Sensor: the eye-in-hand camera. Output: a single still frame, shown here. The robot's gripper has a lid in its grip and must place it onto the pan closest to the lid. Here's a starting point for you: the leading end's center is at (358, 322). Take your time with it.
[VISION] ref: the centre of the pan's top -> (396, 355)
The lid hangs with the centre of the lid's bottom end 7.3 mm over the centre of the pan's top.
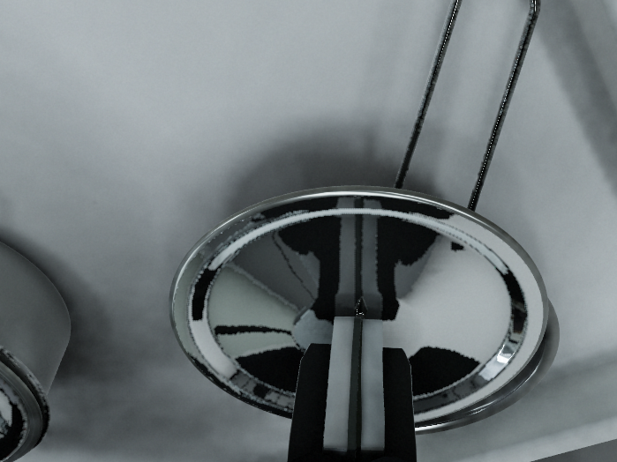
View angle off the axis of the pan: 56°
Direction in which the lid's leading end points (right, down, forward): [0.01, -0.62, 0.79]
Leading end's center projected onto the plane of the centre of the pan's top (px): (358, 301)
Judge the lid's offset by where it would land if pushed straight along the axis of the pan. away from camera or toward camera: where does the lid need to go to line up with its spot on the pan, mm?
away from camera, 26.4 mm
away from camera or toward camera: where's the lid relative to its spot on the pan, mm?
toward camera, 26.4 mm
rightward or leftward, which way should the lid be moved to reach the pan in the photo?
rightward
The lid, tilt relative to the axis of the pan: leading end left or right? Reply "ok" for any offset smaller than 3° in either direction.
ok
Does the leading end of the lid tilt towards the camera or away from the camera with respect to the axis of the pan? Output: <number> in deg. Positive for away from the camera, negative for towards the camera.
0
